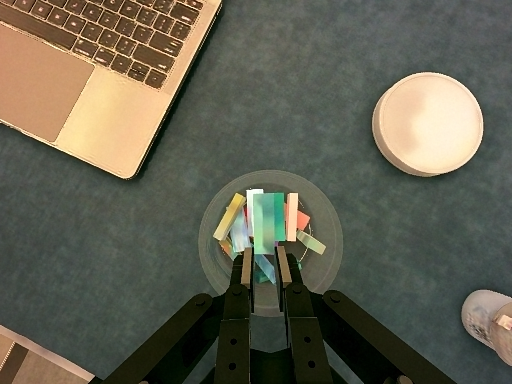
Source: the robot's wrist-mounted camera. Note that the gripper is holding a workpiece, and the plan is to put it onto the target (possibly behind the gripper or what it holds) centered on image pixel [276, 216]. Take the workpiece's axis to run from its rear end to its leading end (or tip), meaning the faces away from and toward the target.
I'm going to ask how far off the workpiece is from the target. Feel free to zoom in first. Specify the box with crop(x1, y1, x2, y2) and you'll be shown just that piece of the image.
crop(210, 160, 320, 270)
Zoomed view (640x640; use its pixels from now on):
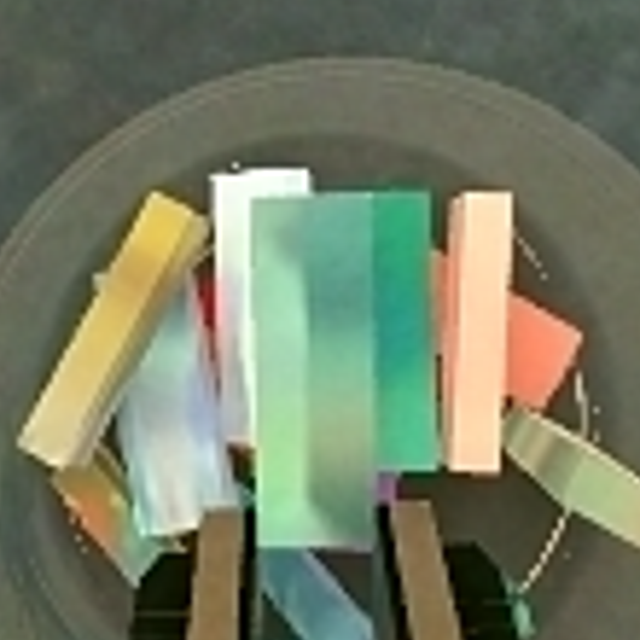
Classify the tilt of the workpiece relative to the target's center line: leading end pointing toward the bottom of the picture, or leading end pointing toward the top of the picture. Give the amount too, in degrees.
Can't tell exactly from this view: somewhere between 23° up and 5° down. A closer look or another angle would help.
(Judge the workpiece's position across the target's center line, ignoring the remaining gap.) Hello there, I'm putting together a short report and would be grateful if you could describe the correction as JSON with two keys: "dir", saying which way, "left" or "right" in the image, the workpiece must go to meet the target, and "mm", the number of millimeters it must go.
{"dir": "right", "mm": 12}
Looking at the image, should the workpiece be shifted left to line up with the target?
No
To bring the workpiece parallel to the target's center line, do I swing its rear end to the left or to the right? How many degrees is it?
Can't tell exactly from this view: probably between 23° left and 5° right. A closer look or another angle would help.
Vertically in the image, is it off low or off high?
Low
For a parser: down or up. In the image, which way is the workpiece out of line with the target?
down
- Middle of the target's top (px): (386, 330)
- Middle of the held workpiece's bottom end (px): (311, 364)
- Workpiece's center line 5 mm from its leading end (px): (314, 368)
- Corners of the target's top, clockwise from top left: (333, 191), (430, 189), (441, 472), (341, 474)
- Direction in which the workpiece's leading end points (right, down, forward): [-0.03, 0.03, 1.00]
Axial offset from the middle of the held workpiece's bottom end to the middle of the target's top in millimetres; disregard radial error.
Hard to tell when looking along the axis: roughly 25 to 46 mm. A look from the side would help.
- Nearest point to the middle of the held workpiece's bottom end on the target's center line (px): (411, 335)
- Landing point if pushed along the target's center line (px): (303, 353)
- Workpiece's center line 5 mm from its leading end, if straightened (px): (313, 365)
